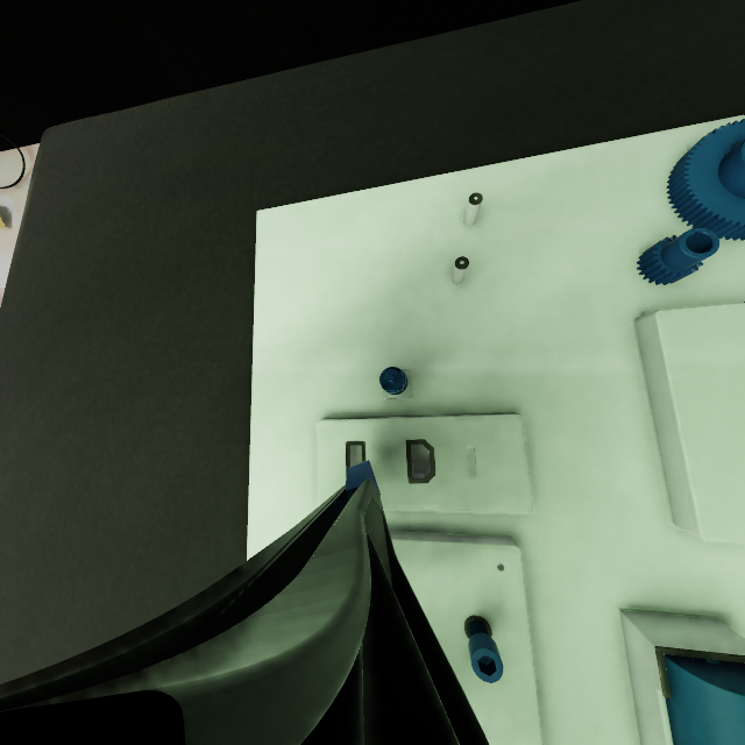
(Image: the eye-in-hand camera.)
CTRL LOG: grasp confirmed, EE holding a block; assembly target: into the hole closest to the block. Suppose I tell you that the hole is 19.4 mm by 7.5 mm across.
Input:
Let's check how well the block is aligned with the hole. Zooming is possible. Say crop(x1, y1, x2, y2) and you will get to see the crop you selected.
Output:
crop(320, 410, 440, 530)
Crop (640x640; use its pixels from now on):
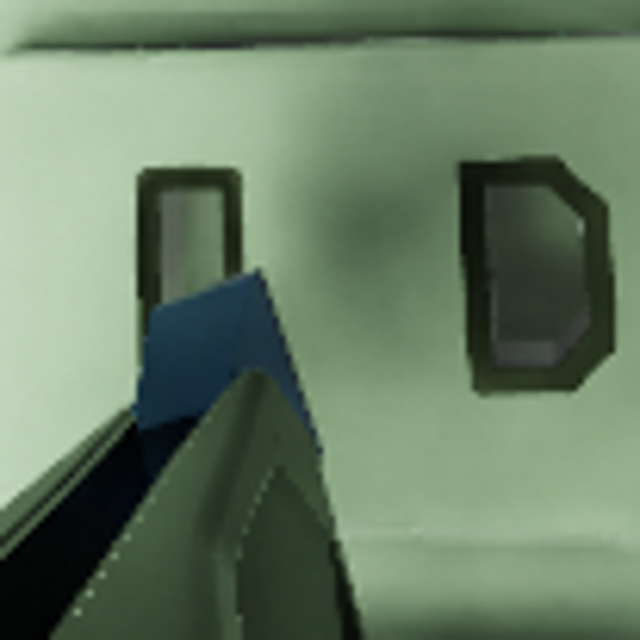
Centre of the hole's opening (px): (191, 281)
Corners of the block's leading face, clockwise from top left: (200, 286), (261, 267), (323, 453), (261, 471)
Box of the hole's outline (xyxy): [155, 189, 227, 375]
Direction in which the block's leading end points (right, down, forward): [0.19, 0.07, 0.98]
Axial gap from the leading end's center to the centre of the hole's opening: 12 mm
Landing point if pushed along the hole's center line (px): (283, 338)
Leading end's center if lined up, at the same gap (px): (161, 306)

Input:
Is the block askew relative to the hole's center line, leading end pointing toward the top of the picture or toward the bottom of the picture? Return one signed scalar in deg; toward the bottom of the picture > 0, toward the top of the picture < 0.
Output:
-4

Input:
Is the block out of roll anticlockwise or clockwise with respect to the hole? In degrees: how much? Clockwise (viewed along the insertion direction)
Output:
17° anticlockwise

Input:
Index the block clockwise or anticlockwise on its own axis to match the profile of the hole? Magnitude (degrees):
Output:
17° clockwise

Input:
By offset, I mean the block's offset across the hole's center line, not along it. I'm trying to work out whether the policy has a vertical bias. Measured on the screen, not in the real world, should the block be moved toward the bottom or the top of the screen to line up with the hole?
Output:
Top

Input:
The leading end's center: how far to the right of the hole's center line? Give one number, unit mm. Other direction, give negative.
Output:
10

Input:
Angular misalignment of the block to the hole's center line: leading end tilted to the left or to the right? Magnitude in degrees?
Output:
0°
